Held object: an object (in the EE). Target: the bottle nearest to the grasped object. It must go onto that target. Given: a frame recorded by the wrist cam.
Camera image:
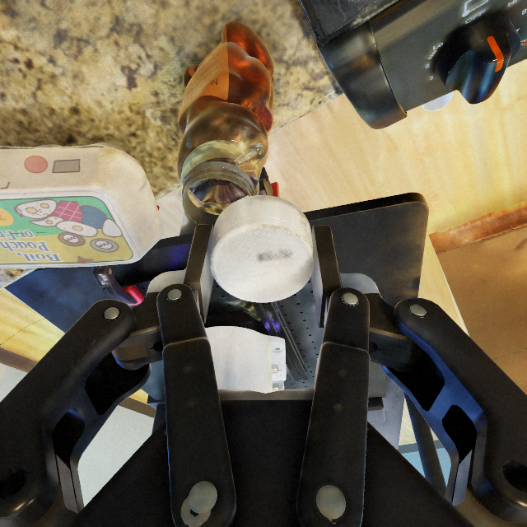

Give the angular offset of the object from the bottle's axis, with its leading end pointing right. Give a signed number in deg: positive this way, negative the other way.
1
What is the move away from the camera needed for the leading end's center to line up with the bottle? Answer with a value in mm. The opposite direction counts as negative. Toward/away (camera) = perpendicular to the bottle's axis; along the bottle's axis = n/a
5.9
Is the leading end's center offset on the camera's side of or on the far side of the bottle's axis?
camera's side
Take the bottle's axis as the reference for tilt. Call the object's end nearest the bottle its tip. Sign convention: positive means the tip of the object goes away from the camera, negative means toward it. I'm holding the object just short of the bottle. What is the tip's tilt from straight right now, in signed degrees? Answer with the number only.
10
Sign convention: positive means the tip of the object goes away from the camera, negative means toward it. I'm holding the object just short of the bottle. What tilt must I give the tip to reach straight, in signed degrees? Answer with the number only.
-10
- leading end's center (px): (262, 237)
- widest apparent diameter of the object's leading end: 98 px
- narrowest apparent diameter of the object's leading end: 79 px
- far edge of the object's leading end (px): (258, 274)
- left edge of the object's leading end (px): (213, 234)
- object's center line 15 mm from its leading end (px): (262, 260)
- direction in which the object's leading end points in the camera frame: [-0.01, -0.64, 0.77]
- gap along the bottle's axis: 24.7 mm
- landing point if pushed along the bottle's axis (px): (261, 198)
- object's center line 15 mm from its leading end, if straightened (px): (262, 265)
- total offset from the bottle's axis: 21.0 mm
